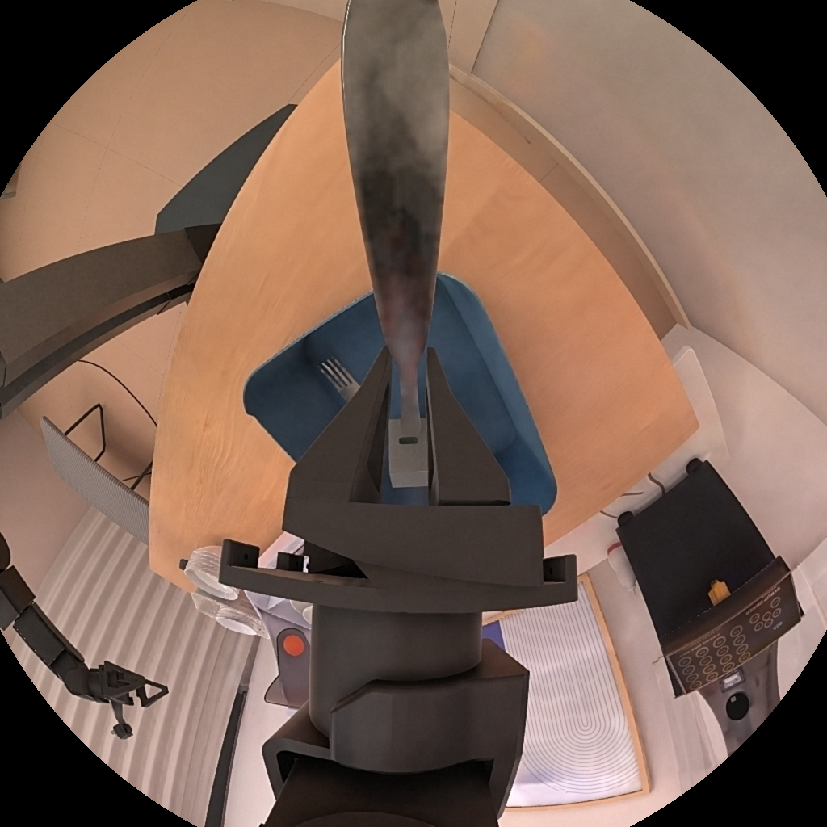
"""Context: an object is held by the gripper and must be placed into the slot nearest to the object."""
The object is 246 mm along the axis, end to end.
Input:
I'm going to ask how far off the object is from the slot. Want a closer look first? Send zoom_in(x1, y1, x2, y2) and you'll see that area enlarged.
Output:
zoom_in(370, 360, 470, 460)
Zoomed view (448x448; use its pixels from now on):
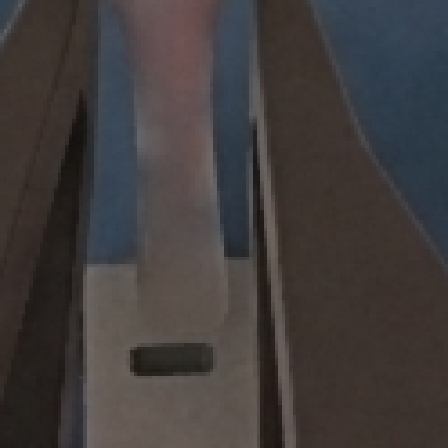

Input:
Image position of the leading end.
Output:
(183, 325)

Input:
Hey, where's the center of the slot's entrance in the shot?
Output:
(172, 359)

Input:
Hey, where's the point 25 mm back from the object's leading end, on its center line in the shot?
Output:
(181, 285)

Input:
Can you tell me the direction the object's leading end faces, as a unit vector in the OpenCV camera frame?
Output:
[0.00, 0.30, 0.95]

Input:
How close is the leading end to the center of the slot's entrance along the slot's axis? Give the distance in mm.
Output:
17.3 mm

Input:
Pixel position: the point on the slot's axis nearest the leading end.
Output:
(170, 317)

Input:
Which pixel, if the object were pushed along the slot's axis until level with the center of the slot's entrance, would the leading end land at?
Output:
(184, 367)

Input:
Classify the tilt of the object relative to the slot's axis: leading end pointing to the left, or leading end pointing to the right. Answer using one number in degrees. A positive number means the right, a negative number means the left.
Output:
0.5

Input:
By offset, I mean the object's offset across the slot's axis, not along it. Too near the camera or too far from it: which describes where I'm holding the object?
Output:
Too near the camera.

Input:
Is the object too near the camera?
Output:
Yes

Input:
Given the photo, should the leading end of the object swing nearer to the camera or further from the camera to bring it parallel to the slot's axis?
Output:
nearer
